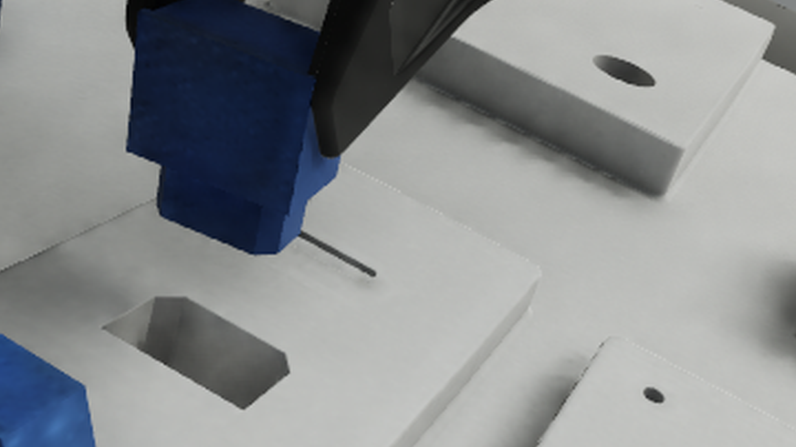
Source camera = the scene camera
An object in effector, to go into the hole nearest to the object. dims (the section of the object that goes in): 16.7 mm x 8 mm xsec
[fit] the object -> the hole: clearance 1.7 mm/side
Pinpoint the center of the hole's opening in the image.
(204,345)
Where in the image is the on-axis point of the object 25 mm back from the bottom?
(253,36)
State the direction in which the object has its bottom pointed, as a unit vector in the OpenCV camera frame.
[-0.28, 0.84, 0.47]
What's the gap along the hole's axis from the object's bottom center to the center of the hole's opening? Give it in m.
0.0116 m
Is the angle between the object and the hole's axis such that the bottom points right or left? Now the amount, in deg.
right, 4°
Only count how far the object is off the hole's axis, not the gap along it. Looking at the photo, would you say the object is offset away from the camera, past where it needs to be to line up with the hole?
Yes
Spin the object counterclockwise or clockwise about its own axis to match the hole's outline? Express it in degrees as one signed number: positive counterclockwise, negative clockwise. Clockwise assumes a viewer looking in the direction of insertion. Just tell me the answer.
-5
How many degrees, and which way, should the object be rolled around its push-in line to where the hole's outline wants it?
5° clockwise.
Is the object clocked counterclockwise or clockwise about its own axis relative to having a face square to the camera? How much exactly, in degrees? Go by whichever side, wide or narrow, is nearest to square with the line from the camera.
clockwise, 27°
